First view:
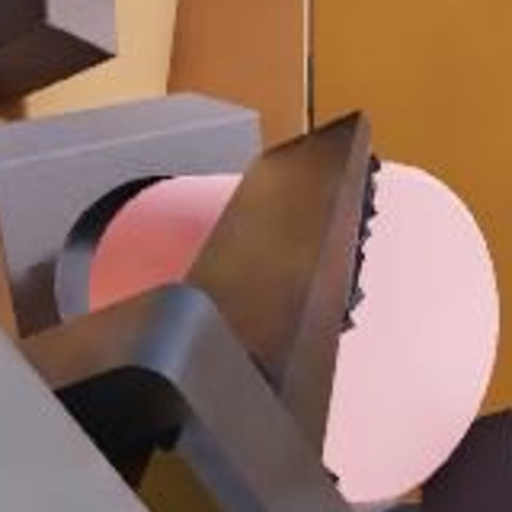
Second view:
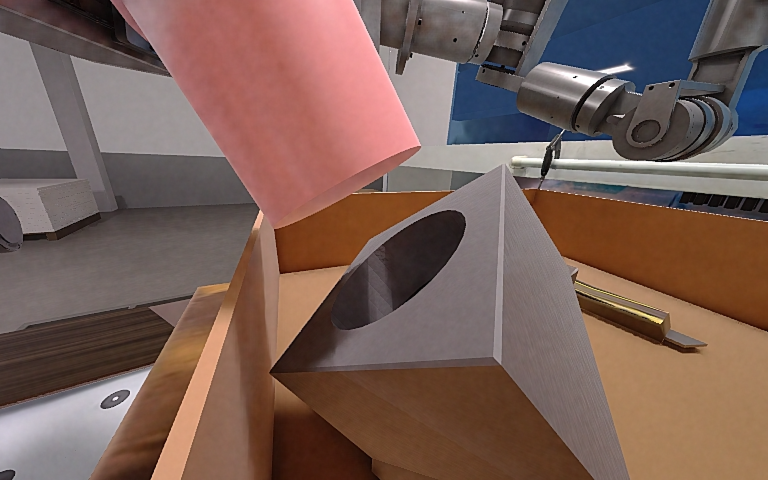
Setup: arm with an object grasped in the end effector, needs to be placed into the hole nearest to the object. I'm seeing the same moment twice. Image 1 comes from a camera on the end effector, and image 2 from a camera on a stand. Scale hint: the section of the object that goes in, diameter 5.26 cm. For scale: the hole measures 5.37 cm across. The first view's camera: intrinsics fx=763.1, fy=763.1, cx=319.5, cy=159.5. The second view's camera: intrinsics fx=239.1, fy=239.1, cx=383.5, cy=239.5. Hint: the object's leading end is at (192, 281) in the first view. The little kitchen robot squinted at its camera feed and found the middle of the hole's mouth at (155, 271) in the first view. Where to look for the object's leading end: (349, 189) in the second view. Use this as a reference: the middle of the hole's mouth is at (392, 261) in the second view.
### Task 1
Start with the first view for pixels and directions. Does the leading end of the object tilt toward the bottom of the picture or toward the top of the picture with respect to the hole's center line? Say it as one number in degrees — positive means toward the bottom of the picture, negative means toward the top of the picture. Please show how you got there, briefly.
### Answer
Leading end at (192, 281)
50 mm back along its center line: (311, 313)
If it were straight, that would be at (296, 364)
The difference has a component of 44.5 px toward the top of the picture
At about 4.83 px/mm, that's 44.5 / 4.83 = 9.2 mm
Its back end leans asin(9.2 / 50) = 11° that way, so its leading end points toward the bottom of the picture
Answer: 11
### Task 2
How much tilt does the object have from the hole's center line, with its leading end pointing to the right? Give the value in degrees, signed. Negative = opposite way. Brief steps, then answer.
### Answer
Leading end at (192, 281)
50 mm back along its center line: (311, 313)
If it were straight, that would be at (296, 364)
The difference has a component of 17.7 px to the right
At about 4.65 px/mm, that's 17.7 / 4.65 = 3.8 mm
Its back end leans asin(3.8 / 50) = 4° that way, so its leading end points to the left
Answer: -4
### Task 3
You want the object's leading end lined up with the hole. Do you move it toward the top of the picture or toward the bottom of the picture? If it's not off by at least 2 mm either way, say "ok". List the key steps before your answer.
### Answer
Leading end at (192, 281), hole at (155, 271)
Gap along the axis ≈ 27.1 mm
Pushed straight in, it lands at (153, 250)
Its miss has a component of 20.9 px toward the top of the picture
Scale that way ≈ 3.44 px/mm
Offset = 20.9 / 3.44 = 6.1 mm
Answer: down
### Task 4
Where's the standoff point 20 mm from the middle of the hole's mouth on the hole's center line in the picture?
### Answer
(182, 295)
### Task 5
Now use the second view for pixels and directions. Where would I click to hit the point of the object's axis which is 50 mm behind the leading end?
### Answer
(262, 34)
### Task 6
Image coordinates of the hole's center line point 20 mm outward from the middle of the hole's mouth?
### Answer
(353, 215)
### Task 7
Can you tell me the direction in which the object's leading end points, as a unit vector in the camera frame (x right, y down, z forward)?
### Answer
[0.48, 0.86, 0.17]
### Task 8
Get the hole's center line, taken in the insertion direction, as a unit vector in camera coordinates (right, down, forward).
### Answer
[0.62, 0.74, 0.24]
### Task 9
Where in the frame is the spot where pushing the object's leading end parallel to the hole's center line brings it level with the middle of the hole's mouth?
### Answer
(399, 250)
